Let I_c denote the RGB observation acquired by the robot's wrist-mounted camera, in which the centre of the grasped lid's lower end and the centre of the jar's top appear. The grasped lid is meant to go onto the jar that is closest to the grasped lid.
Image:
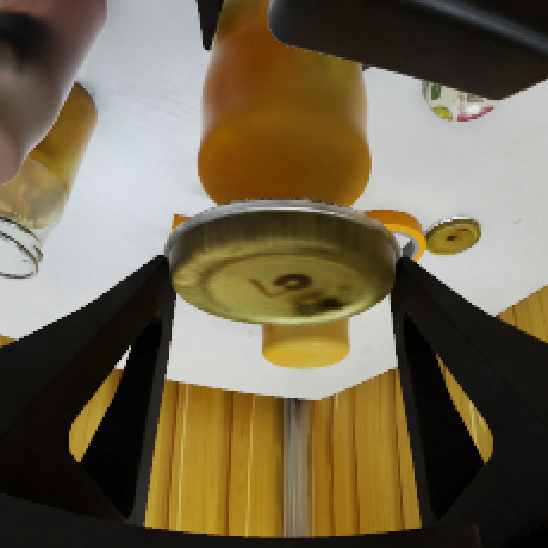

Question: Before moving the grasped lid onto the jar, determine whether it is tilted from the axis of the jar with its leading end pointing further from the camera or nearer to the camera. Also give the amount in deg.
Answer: 4° nearer
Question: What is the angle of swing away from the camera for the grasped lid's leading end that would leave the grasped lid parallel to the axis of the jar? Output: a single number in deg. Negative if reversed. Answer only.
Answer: +4
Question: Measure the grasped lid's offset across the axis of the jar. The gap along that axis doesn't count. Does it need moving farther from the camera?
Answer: Yes.
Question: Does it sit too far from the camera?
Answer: No.
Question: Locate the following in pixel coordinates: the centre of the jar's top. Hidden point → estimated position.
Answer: [284, 184]
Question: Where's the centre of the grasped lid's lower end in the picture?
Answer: [282, 259]
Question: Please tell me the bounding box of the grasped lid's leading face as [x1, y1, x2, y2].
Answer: [166, 194, 399, 300]
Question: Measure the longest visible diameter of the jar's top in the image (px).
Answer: 164
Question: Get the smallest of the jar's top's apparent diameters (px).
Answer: 106
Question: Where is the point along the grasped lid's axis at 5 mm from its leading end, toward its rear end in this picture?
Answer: [282, 277]
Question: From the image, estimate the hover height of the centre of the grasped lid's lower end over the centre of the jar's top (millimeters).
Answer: 26
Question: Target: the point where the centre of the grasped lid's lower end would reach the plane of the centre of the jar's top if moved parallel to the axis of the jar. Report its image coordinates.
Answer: [282, 179]
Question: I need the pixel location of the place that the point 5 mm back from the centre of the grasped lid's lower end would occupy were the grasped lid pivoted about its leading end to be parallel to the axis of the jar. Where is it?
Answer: [282, 276]
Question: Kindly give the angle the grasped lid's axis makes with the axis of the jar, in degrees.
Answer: 4
